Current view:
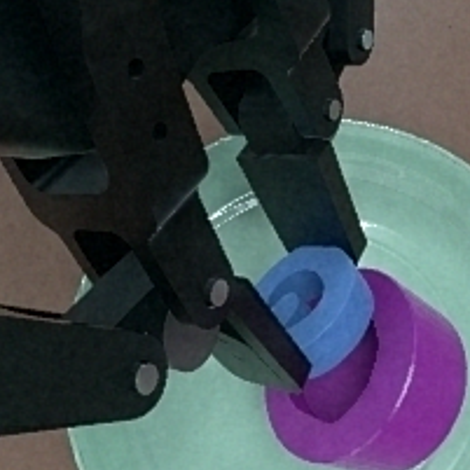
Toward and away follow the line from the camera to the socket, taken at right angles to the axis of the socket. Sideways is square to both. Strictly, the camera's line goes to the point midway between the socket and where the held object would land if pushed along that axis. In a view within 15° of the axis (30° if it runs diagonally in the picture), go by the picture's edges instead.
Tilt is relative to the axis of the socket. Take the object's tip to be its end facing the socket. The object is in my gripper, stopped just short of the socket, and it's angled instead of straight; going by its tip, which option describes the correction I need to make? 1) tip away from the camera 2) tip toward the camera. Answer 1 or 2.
2
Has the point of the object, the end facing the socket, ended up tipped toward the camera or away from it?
Away from it
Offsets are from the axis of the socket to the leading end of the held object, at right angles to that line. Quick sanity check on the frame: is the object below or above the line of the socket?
Above
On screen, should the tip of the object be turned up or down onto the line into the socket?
up
